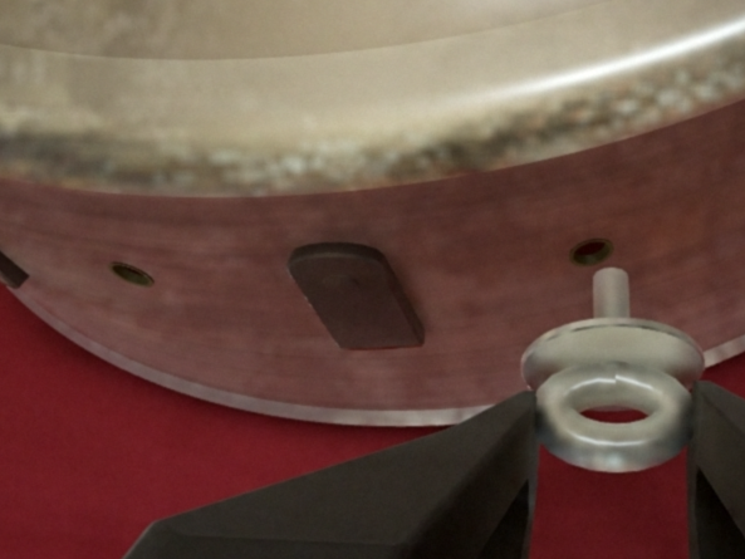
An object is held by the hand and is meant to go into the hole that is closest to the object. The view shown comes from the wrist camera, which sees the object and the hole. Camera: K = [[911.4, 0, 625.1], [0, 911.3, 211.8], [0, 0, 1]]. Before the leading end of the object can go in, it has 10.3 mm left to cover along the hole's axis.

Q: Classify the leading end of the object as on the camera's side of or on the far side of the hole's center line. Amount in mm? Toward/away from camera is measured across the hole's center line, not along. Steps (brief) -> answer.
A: Leading end at (610, 277), hole at (591, 253)
Gap along the axis ≈ 10.3 mm
Pushed straight in, it lands at (595, 225)
Its miss has a component of 25.6 px towards the camera
Scale that way ≈ 3.26 px/mm
Offset = 25.6 / 3.26 = 7.9 mm
Answer: camera's side, 7.9 mm
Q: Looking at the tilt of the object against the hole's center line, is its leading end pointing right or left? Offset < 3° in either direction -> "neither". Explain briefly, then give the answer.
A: Leading end at (610, 277)
30 mm back along its center line: (615, 458)
If it were straight, that would be at (662, 454)
The difference has a component of 46.6 px left
At about 7.19 px/mm, that's 46.6 / 7.19 = 6.5 mm
Its tail end leans asin(6.5 / 30) = 13° that way, so its leading end points right
Answer: right
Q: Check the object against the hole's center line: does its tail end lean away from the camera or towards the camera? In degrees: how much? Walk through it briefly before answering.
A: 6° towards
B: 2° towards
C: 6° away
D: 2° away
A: If it were straight, the object would be seen about 59° from end-on
It's seen about 57° from end-on
Its tail end leans 59 - 57 = 2° towards the camera, so its leading end points away from the camera
Answer: B
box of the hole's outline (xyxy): [574, 243, 609, 264]
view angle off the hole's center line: 57°
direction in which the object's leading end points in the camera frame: [-0.03, -0.80, 0.60]
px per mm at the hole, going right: 5.8
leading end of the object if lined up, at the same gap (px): (606, 304)
